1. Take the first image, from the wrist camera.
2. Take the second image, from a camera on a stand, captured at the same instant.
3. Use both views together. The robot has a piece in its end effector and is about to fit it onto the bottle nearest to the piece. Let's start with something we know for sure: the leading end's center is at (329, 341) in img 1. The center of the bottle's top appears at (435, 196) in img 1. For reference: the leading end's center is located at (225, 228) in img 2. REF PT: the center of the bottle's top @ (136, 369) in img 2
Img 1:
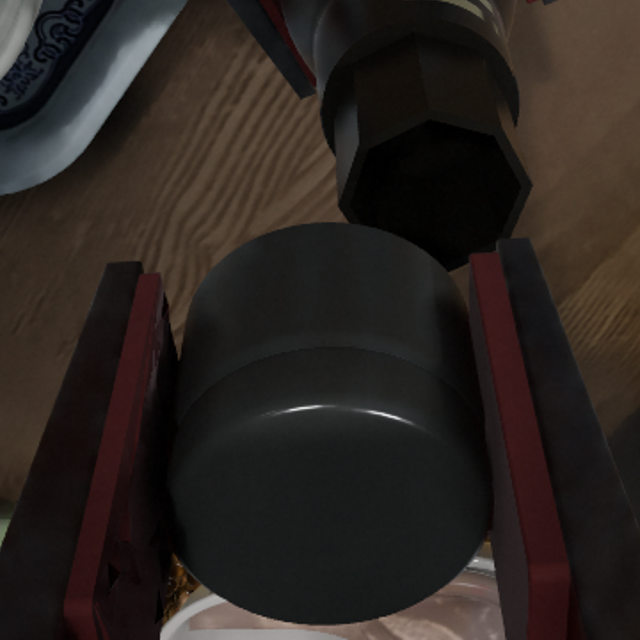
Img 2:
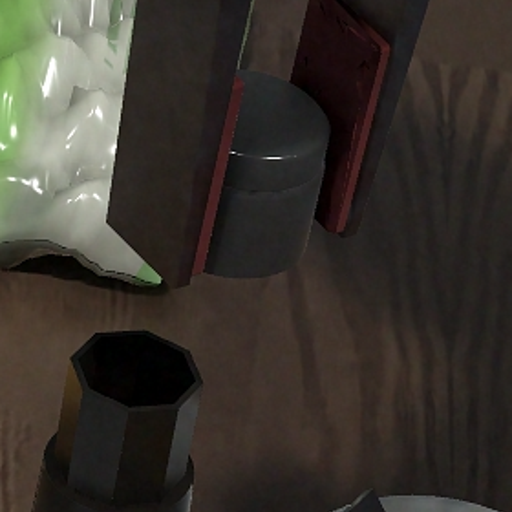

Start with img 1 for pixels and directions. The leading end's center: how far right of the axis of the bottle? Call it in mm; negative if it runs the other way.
-14

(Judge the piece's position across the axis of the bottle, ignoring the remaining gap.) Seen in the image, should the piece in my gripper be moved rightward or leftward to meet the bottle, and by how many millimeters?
Rightward, 14 mm

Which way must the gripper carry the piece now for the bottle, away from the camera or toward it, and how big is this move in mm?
Away from the camera, 2 mm.

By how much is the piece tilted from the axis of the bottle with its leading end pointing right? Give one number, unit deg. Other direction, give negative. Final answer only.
1
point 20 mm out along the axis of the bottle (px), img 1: (451, 286)
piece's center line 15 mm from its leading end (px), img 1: (329, 436)
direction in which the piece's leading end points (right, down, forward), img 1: [-0.08, -0.57, 0.82]
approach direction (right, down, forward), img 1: [-0.09, -0.57, 0.82]
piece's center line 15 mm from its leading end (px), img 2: (239, 163)
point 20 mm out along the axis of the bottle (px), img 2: (151, 287)
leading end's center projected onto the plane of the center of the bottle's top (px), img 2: (200, 353)
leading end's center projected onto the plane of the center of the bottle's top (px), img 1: (325, 196)
